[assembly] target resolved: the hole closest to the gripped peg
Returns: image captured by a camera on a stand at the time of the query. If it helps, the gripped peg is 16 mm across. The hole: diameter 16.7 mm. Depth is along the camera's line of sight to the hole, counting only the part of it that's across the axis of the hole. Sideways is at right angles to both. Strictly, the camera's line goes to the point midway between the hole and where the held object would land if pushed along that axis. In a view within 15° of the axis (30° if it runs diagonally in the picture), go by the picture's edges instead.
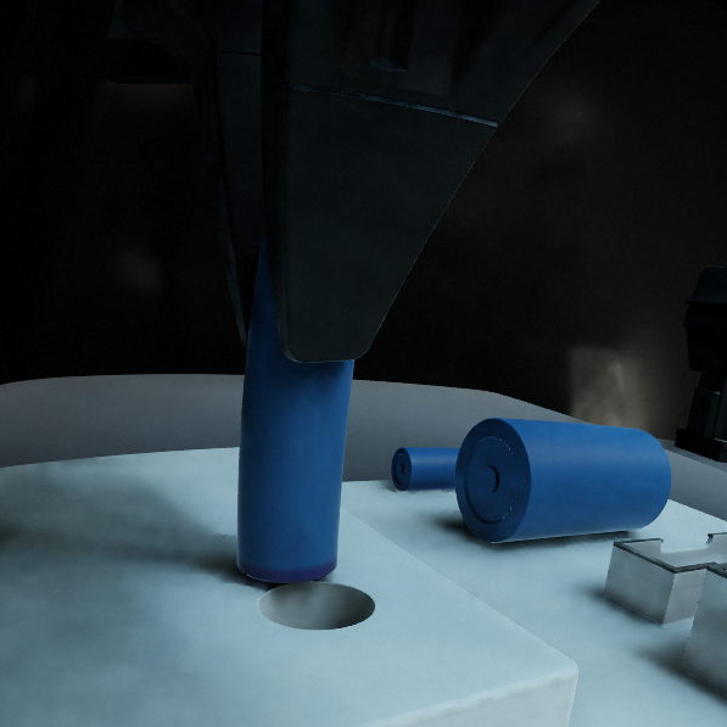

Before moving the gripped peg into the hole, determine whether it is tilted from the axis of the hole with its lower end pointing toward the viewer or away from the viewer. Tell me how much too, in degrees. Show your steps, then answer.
If it were straight, the gripped peg would be seen about 70° from end-on
It's seen about 70° from end-on
Its upper end leans 70 - 70 = 0°
Answer: 0°

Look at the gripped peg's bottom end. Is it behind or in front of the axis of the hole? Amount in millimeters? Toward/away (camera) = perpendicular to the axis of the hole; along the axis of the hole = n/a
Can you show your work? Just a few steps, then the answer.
Lower end at [287, 565], hole at [316, 603]
Gap along the axis ≈ 1.2 mm
Pushed straight in, it lands at [287, 572]
Its miss has a component of 30.0 px away from the viewer
Scale that way ≈ 2.55 px/mm
Offset = 30.0 / 2.55 = 11.8 mm
Answer: Behind, 11.8 mm

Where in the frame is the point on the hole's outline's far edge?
[315, 580]

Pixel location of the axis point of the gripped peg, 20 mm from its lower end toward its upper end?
[292, 437]

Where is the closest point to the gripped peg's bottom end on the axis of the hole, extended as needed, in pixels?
[316, 595]
